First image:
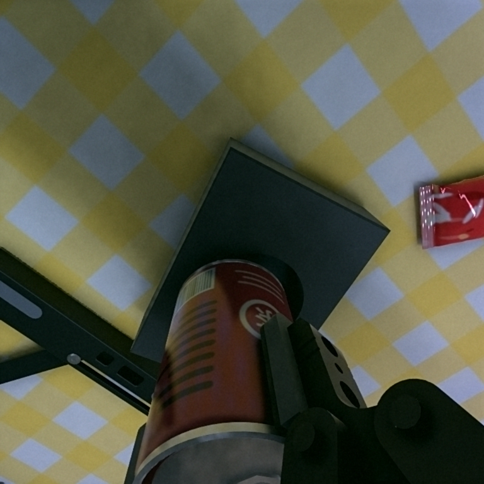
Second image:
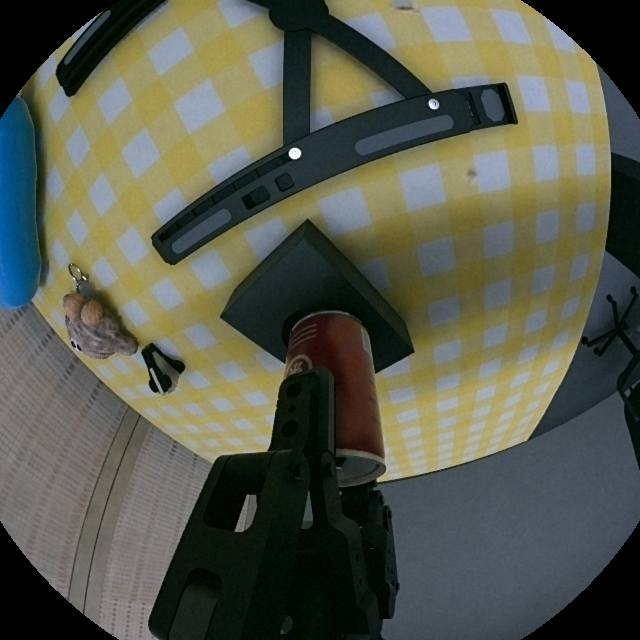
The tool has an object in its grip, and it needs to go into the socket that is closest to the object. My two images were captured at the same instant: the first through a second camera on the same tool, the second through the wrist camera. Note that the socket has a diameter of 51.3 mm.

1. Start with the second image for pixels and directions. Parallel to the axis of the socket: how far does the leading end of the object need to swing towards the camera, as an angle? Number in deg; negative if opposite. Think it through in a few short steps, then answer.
Leading end at (329, 340)
20 mm back along its center line: (329, 364)
If it were straight, that would be at (329, 364)
The difference has a component of 0.1 px further from the camera
At about 1.13 px/mm, that's 0.1 / 1.13 = 0.1 mm
Its back end leans asin(0.1 / 20) = 0° that way
Final answer: 0

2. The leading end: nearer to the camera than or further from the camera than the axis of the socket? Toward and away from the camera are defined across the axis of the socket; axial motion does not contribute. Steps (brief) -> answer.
The second image: leading end at (329, 340), socket at (317, 336)
The first image: leading end at (232, 306), socket at (252, 299)
Let g be the gap along the axis, d the offset away from the second image's camera, and s the offset to the right in the second image
s ≈ 7.7 mm
In the second image it looks 2.1 mm out along the axis: 0.68 g + 0.73 d - 0.02 s = 2.1
In the first image it looks -9.9 mm across the axis (right is positive): 0.98 d - 0.21 s = -9.9
Solving: g = 12.4 mm, d = -8.5 mm
Final answer: Nearer
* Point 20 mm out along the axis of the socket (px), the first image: (255, 324)
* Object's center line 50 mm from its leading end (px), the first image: (233, 391)
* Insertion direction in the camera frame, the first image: [-0.03, -0.39, 0.92]
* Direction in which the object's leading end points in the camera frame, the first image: [-0.04, -0.39, 0.92]
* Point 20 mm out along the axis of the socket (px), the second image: (316, 357)
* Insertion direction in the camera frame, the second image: [0.03, -0.63, 0.78]
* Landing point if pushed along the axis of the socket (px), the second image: (329, 327)
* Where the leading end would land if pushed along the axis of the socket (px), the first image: (231, 292)

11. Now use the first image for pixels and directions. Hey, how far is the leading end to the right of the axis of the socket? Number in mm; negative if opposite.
-10.2
